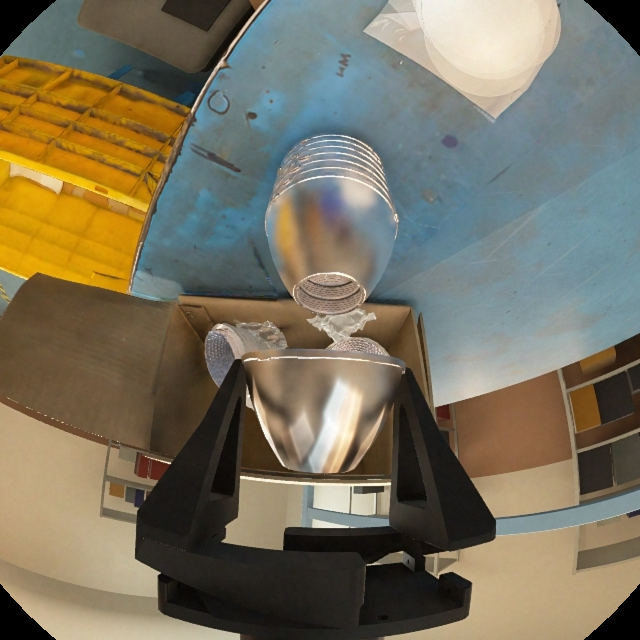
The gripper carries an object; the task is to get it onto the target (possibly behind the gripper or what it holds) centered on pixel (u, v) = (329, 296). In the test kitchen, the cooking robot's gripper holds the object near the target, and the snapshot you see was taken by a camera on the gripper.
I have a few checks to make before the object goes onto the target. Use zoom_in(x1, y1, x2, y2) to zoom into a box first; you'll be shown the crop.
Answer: zoom_in(180, 230, 500, 550)
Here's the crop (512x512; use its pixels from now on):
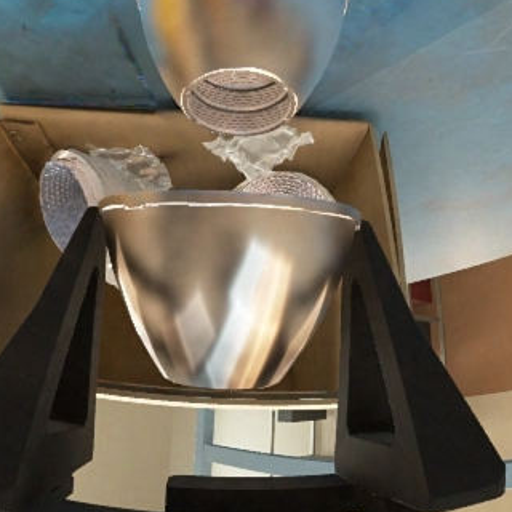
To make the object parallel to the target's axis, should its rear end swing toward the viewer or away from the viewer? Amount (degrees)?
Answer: 14 degrees toward
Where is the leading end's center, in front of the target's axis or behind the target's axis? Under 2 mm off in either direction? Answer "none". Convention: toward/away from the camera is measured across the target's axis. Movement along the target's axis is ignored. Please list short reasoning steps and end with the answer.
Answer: Leading end at [229, 214], target at [239, 106]
Gap along the axis ≈ 25.7 mm
Pushed straight on, it lands at [232, 134]
Its miss has a component of 28.7 px away from the viewer
Scale that way ≈ 1.92 px/mm
Offset = 28.7 / 1.92 = 14.9 mm
So: behind
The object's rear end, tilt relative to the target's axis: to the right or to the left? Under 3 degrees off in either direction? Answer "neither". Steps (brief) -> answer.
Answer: Leading end at [229, 214]
30 mm back along its center line: [224, 323]
If it were straight, that would be at [224, 322]
The difference has a component of 0.7 px to the left
At about 3.84 px/mm, that's 0.7 / 3.84 = 0.2 mm
Its rear end leans asin(0.2 / 30) = 0° that way
So: neither
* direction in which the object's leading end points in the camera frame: [0.05, -0.96, 0.28]
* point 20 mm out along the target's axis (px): [237, 171]
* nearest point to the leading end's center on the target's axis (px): [236, 192]
